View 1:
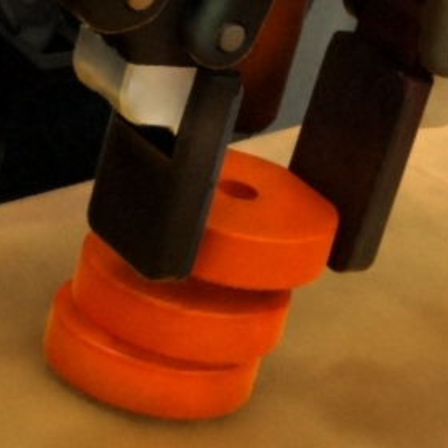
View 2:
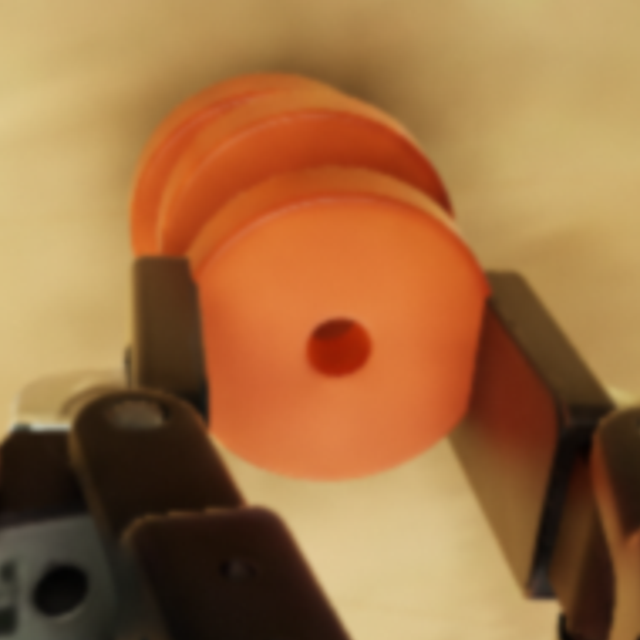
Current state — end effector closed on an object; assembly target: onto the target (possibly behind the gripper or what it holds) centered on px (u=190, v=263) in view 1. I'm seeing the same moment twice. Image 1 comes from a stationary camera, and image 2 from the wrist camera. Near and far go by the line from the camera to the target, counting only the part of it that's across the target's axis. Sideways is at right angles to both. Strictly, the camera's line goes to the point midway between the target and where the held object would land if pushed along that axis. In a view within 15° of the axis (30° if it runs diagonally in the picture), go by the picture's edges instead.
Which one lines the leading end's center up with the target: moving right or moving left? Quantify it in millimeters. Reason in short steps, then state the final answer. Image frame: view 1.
Leading end at [219, 241], target at [190, 263]
Gap along the axis ≈ 6.5 mm
Pushed straight on, it lands at [210, 275]
Its miss has a component of 22.4 px right
Scale that way ≈ 5.86 px/mm
Offset = 22.4 / 5.86 = 3.8 mm
=> left, 3.8 mm
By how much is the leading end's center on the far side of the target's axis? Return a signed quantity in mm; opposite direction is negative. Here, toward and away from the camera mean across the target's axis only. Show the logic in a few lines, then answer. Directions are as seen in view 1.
View 1: leading end at [219, 241], target at [190, 263]
View 2: leading end at [323, 308], target at [309, 254]
Let g be the gap along the axis, d the offset away from view 1's camera, and s the offset to the right in view 1
s ≈ 3.8 mm
In view 1 it looks 4.9 mm out along the axis: 0.92 g + 0.4 d = 4.9
In view 2 it looks -0.6 mm across the axis (right is positive): 0.9 d + 0.44 s = -0.6
Solving: g = 6.4 mm, d = -2.5 mm
=> -2.5
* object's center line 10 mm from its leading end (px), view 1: [234, 189]
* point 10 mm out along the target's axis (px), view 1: [204, 211]
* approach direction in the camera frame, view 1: [-0.29, 0.89, 0.36]
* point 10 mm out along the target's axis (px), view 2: [320, 286]
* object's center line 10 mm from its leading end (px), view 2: [335, 344]
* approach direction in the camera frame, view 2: [-0.01, -0.38, 0.92]
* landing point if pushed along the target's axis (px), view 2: [316, 287]
